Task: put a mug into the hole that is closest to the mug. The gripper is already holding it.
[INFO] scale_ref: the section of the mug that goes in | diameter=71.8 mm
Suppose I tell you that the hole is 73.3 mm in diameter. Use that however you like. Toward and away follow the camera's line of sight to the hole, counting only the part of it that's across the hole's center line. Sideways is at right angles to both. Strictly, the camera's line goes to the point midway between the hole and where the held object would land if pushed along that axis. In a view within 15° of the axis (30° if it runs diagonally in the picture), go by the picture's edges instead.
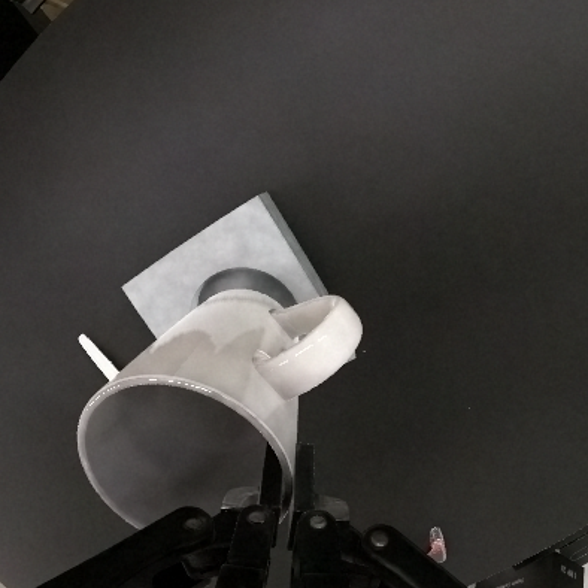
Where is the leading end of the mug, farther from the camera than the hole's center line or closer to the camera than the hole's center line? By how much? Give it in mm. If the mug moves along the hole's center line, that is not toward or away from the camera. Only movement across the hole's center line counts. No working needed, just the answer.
7.0 mm farther
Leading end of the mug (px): (243, 341)
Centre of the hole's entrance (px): (244, 323)
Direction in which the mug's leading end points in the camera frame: [0.08, -0.38, 0.92]
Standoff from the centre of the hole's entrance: 8.5 mm
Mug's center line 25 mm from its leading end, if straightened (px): (235, 358)
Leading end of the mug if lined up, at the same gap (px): (241, 328)
